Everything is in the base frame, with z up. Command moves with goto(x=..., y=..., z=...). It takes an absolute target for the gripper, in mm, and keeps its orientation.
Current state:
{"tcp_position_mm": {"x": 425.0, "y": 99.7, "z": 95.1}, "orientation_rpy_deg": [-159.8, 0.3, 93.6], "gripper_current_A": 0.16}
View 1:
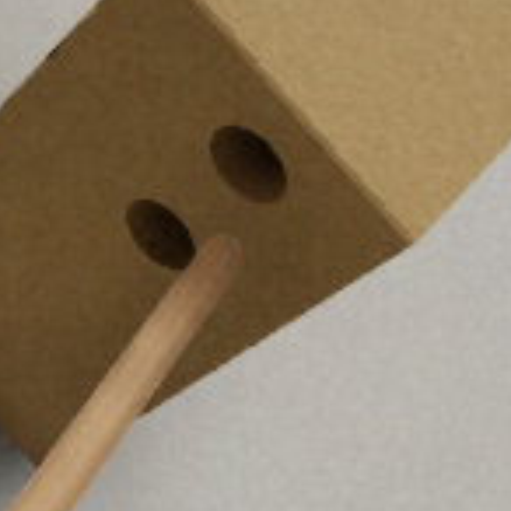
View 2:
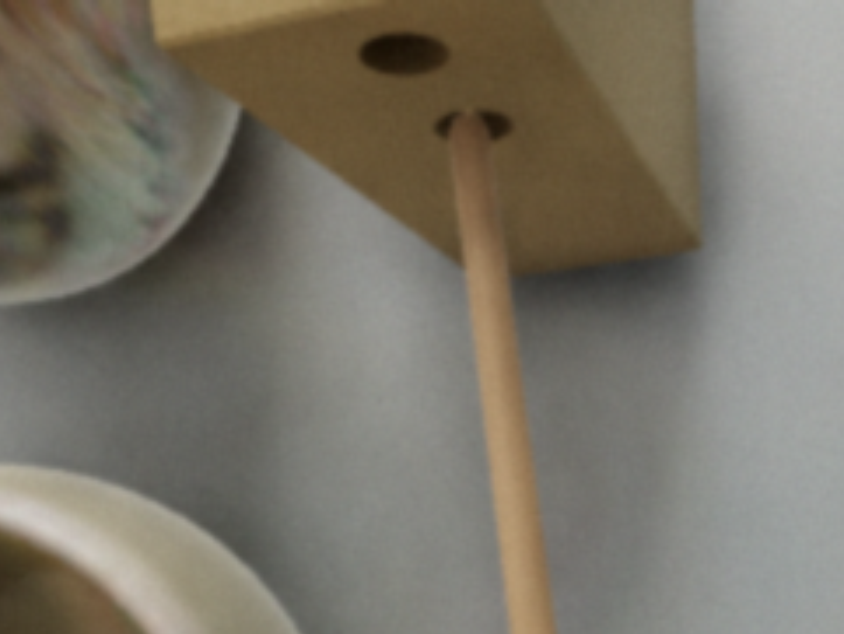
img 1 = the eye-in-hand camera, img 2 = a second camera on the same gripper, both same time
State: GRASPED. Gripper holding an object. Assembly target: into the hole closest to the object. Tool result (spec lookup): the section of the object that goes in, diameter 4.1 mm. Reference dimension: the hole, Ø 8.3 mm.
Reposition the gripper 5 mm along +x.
goto(x=430.0, y=99.7, z=95.1)
